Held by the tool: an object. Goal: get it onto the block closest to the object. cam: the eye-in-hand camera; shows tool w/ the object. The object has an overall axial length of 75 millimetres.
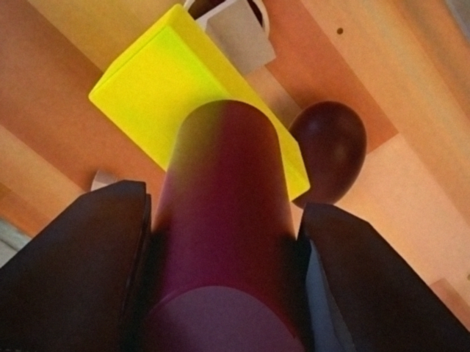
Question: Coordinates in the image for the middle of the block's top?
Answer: (206, 146)

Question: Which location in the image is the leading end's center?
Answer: (227, 147)

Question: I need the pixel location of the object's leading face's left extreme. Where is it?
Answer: (175, 143)

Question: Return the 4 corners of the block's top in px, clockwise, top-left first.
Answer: (84, 97), (167, 22), (313, 188), (235, 239)

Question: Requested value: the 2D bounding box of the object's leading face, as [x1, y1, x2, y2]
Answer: [175, 98, 279, 190]

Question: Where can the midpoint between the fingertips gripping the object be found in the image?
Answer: (223, 247)

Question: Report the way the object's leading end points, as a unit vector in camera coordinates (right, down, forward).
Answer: [0.01, -0.52, 0.85]

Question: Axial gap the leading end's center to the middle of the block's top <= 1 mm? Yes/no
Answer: No

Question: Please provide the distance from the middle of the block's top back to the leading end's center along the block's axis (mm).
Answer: 3.4 mm

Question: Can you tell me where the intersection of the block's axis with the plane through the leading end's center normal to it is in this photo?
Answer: (205, 152)

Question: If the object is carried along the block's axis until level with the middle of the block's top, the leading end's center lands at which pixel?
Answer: (227, 141)

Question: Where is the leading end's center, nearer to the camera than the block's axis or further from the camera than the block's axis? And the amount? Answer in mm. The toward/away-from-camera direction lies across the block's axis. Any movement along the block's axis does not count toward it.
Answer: Nearer, 1.9 mm

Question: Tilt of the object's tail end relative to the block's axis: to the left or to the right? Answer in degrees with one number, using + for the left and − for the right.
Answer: 1

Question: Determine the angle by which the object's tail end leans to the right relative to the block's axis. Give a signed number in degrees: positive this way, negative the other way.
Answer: -1
